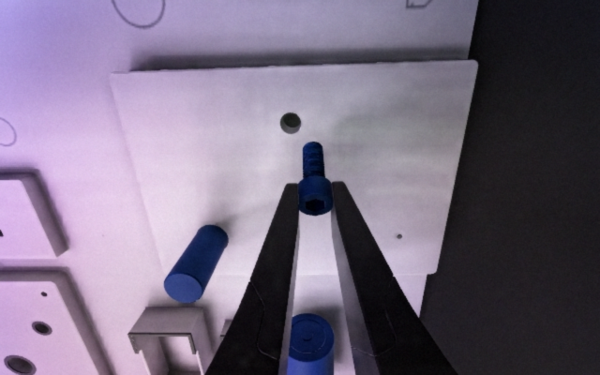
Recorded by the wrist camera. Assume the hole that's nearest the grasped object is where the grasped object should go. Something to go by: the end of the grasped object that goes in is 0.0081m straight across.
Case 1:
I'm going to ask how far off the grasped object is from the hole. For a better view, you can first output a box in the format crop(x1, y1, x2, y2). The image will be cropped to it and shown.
crop(250, 100, 370, 220)
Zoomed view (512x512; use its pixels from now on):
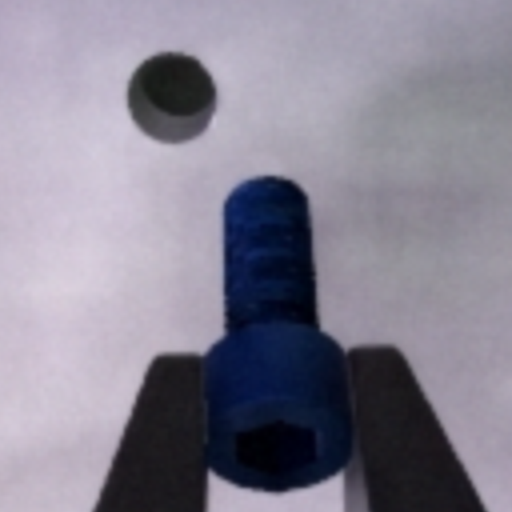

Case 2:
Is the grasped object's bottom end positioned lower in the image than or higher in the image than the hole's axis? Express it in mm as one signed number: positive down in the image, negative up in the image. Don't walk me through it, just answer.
7.7

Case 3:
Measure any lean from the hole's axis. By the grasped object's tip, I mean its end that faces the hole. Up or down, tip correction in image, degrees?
Down 27°

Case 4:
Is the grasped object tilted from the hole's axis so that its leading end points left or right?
Left

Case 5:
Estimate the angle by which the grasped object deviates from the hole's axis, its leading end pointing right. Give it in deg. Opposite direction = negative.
-2

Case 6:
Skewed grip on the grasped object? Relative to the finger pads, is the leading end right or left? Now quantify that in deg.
Right, 1°

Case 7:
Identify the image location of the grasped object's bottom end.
(265, 205)

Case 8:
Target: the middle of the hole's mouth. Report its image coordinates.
(172, 98)

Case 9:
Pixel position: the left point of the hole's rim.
(128, 98)

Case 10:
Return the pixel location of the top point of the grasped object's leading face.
(267, 171)

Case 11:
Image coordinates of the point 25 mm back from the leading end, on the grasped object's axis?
(276, 415)

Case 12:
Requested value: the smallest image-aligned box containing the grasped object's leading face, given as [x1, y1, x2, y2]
[222, 171, 309, 236]

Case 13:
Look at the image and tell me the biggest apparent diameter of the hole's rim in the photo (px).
90 px

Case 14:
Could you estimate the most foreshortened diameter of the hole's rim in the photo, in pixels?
87 px

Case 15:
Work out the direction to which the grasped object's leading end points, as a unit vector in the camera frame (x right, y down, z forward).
[-0.01, -0.77, 0.64]

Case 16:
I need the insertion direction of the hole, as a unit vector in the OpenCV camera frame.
[0.03, -0.39, 0.92]

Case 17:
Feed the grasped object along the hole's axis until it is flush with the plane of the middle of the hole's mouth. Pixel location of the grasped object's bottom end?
(264, 174)

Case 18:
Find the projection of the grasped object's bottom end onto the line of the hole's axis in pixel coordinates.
(164, 122)
